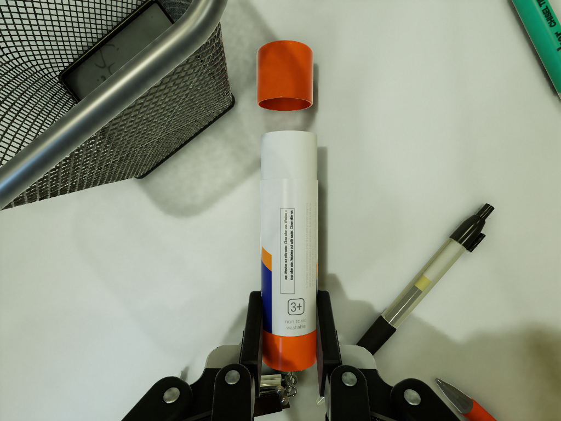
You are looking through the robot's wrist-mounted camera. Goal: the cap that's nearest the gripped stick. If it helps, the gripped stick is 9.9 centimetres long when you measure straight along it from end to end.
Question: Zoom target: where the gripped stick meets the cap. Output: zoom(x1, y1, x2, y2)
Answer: zoom(110, 10, 450, 350)
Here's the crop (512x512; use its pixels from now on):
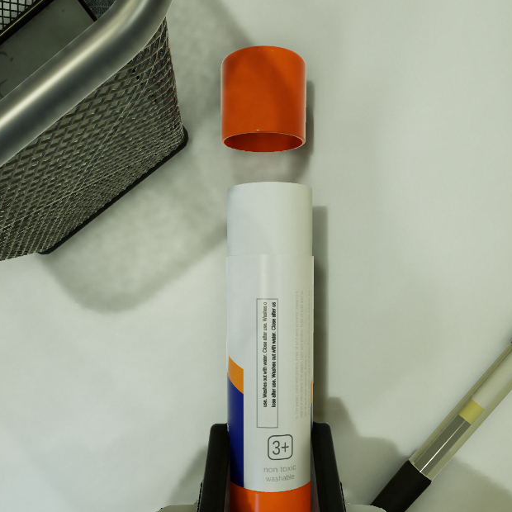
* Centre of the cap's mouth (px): (263, 142)
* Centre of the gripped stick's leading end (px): (269, 190)
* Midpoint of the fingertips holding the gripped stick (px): (269, 446)
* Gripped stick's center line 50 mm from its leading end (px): (269, 360)
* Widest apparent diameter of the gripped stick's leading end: 85 px
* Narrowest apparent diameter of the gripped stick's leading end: 16 px
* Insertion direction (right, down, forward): [0.01, -1.00, -0.09]
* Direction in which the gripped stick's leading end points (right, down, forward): [0.00, -1.00, -0.05]
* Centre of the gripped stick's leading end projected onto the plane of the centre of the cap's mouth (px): (270, 127)

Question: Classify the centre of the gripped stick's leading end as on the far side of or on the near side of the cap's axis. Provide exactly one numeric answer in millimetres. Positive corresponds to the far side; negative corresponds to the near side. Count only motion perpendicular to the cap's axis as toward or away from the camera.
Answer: -18

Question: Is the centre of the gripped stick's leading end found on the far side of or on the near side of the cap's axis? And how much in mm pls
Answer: Near side, 18 mm

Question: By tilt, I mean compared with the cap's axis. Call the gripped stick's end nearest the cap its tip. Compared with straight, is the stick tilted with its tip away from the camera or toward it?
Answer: It's tilted with its tip away from the camera.

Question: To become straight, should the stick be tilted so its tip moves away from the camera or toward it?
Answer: It should be tilted so its tip moves toward the camera.

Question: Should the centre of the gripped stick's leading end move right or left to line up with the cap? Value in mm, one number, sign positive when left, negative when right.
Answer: +2

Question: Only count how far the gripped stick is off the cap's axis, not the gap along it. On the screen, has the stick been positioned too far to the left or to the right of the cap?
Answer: It has been positioned too far to the right.
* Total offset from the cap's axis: 18 mm
